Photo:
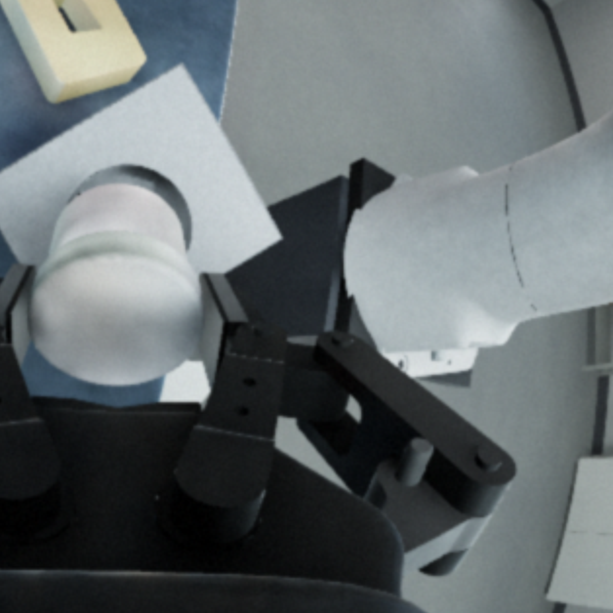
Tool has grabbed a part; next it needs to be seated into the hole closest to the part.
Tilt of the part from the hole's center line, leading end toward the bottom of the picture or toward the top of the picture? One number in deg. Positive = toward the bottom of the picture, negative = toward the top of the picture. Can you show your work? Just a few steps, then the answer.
Leading end at [118, 238]
30 mm back along its center line: [116, 288]
If it were straight, that would be at [115, 252]
The difference has a component of 37.5 px toward the bottom of the picture
At about 3.08 px/mm, that's 37.5 / 3.08 = 12.2 mm
Its tail end leans asin(12.2 / 30) = 24° that way, so its leading end points toward the top of the picture
Final answer: -24
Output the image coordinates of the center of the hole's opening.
[127, 230]
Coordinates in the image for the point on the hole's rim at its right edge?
[192, 230]
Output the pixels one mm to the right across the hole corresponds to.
2.5
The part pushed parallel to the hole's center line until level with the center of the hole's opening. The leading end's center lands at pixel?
[119, 231]
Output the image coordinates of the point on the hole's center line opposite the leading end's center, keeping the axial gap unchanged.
[126, 236]
